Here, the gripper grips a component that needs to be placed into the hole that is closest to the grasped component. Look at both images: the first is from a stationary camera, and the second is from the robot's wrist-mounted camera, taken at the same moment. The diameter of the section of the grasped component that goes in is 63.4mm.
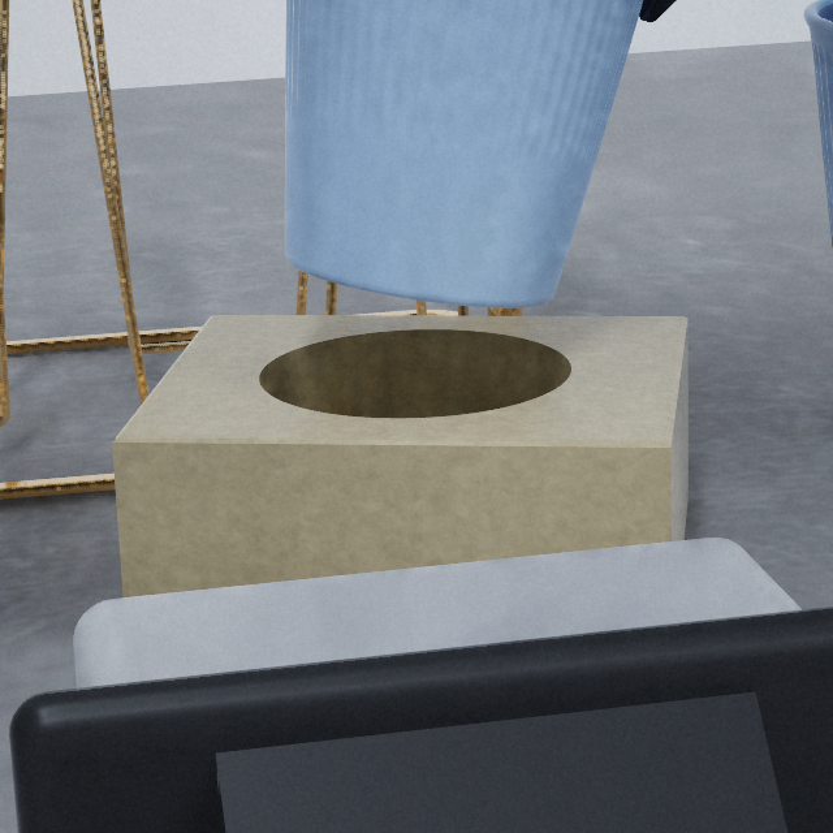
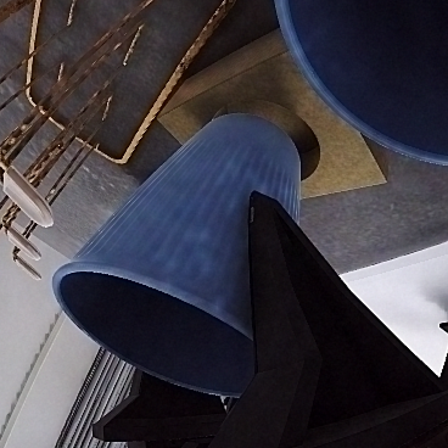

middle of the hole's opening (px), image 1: [415, 371]
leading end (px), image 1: [419, 279]
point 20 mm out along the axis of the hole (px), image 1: [411, 277]
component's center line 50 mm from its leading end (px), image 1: [455, 39]
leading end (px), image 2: [247, 160]
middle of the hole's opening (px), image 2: [263, 146]
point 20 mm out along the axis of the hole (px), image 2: [252, 171]
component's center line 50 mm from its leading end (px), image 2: [215, 228]
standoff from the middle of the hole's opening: 17.9 mm
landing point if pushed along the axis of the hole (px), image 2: [257, 137]
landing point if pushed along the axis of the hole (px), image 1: [421, 362]

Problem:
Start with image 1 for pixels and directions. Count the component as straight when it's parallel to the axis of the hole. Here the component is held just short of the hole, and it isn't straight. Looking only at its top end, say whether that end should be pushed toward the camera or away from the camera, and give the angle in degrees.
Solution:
Toward the camera, 6°

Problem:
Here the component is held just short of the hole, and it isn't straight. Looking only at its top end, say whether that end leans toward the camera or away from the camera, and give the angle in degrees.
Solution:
Away from the camera, 6°

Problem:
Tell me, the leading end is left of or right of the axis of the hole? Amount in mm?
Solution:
right, 1.4 mm

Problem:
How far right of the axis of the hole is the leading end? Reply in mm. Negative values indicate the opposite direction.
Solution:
1.4

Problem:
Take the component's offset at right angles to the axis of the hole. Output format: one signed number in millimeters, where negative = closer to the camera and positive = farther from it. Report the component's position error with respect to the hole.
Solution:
6.4

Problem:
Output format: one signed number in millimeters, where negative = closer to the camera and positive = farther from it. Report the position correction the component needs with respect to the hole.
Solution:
-6.4

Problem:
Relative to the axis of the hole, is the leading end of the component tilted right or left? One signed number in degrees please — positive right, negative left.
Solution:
-10

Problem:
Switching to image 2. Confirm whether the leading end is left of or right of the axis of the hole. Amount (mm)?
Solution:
left, 4.9 mm

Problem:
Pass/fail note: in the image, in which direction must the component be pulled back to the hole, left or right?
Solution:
Right
